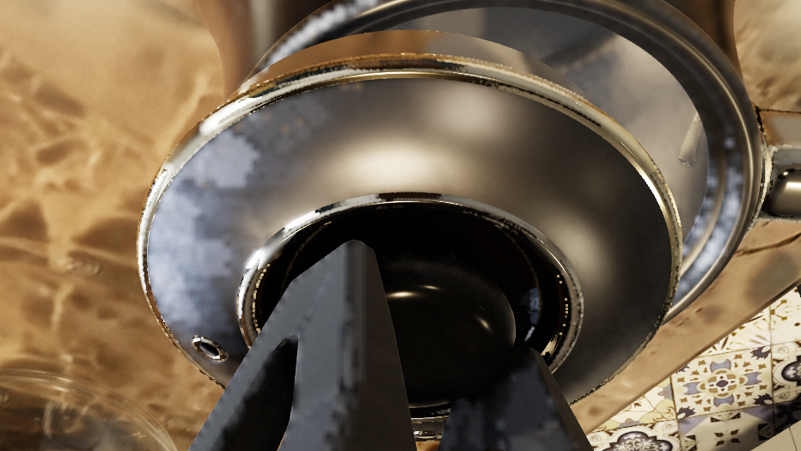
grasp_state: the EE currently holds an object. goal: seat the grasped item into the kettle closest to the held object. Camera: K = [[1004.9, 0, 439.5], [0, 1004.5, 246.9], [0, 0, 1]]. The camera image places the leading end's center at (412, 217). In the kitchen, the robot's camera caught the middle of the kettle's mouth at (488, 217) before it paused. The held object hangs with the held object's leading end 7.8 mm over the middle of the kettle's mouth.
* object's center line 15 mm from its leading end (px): (411, 286)
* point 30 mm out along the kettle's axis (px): (498, 356)
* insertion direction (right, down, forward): [-0.02, -0.70, 0.71]
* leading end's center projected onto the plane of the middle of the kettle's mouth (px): (412, 185)
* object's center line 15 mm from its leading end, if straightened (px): (411, 286)
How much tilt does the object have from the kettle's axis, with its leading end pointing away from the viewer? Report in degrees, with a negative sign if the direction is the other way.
0
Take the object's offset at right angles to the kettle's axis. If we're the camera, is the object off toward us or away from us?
toward us
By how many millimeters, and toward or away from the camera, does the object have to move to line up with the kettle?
8 mm away from the camera.
